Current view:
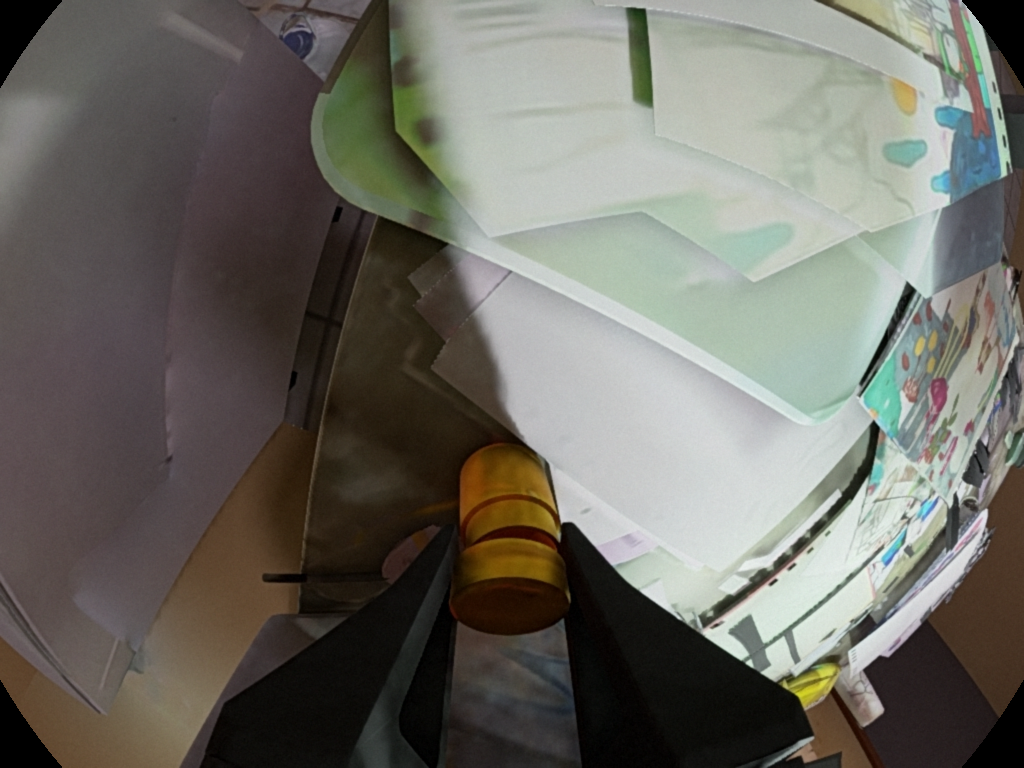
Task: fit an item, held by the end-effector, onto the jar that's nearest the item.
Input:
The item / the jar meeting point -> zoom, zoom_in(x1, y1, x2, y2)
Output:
zoom_in(410, 500, 620, 710)
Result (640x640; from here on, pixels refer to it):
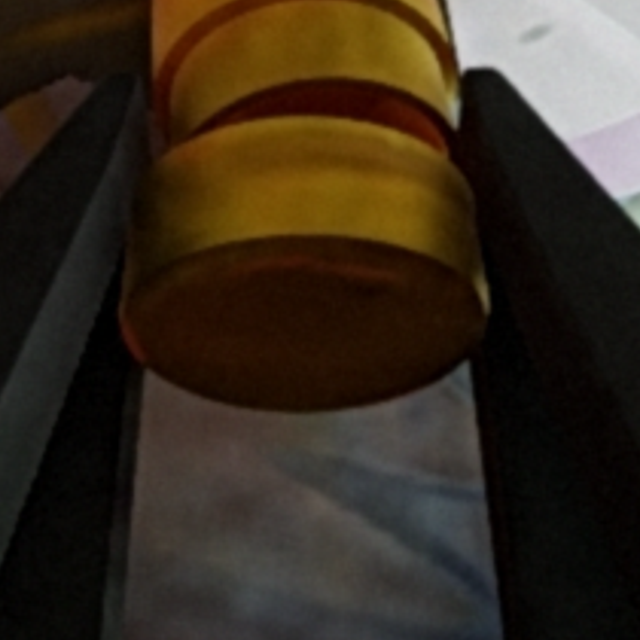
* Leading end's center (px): (302, 225)
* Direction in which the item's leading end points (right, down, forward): [-0.01, -0.46, 0.89]
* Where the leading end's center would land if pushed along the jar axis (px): (299, 197)
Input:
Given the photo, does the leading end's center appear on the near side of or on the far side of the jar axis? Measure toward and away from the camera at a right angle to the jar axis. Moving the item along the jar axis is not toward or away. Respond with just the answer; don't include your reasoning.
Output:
Far side
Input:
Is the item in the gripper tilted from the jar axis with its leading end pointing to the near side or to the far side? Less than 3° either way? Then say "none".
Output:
Near side
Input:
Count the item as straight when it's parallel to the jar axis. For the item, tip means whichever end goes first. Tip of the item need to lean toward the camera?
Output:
No
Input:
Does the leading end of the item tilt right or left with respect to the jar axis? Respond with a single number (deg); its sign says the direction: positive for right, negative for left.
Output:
+5
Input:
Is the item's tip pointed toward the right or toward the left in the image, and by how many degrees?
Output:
Toward the right, 5°
